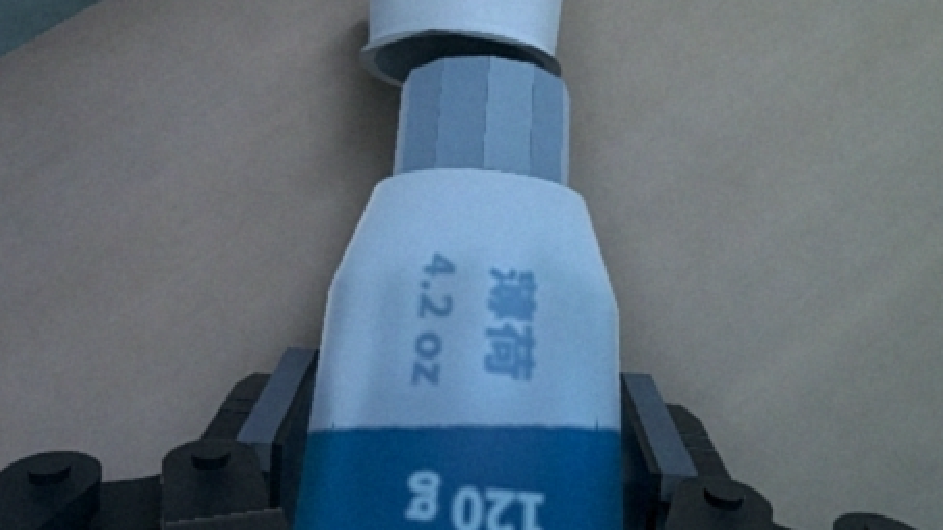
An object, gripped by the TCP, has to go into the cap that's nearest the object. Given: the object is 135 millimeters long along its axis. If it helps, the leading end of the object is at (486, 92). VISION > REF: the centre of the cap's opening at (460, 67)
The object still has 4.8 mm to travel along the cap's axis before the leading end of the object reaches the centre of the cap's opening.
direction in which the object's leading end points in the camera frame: [0.07, -0.91, 0.42]
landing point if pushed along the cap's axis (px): (487, 69)

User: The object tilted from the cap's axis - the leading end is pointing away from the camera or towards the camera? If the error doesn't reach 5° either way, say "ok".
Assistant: away

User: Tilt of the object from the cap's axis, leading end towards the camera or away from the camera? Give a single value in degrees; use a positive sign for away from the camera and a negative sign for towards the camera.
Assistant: 6

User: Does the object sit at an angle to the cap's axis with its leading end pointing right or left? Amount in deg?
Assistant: 0°
